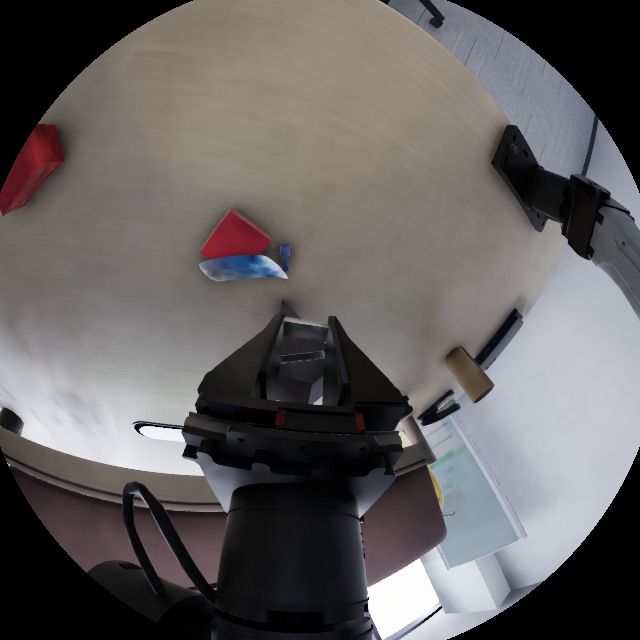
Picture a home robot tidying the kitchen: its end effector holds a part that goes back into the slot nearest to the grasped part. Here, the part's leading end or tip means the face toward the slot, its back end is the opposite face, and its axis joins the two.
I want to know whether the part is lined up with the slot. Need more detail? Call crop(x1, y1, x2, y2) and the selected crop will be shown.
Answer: crop(240, 280, 340, 380)
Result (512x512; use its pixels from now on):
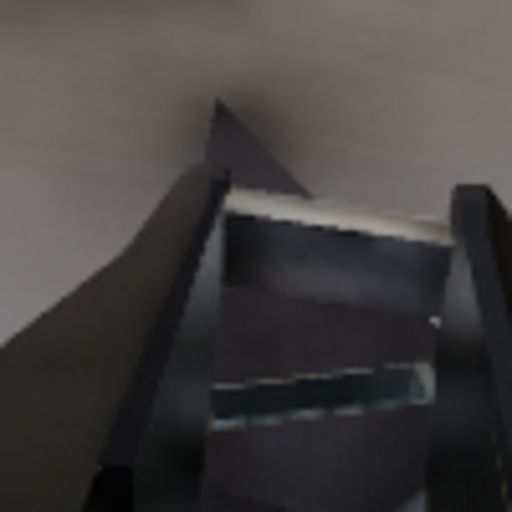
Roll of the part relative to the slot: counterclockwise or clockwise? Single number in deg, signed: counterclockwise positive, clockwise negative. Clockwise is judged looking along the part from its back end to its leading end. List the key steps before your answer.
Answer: Across its leading end, its midline runs from x=220, y=271 to x=448, y=305
Matched to the slot, that would run from x=221, y=296 to x=441, y=280
So it's rolled about 22° clockwise
Final answer: -22
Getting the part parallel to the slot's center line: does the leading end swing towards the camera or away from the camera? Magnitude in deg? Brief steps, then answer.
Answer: Leading end at x=334, y=288
10 mm back along its center line: x=342, y=223
If it were straight, that would be at x=342, y=229
The difference has a component of 5.7 px away from the camera
At about 4.91 px/mm, that's 5.7 / 4.91 = 1.2 mm
Its back end leans asin(1.2 / 10) = 7° that way, so its leading end points towards the camera
Final answer: 7 degrees away
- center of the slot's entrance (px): x=319, y=395
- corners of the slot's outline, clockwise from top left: x=206, y=390, x=415, y=365, x=430, y=399, x=216, y=427
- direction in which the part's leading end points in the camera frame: [-0.14, 0.85, 0.50]
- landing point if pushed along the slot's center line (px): x=319, y=395
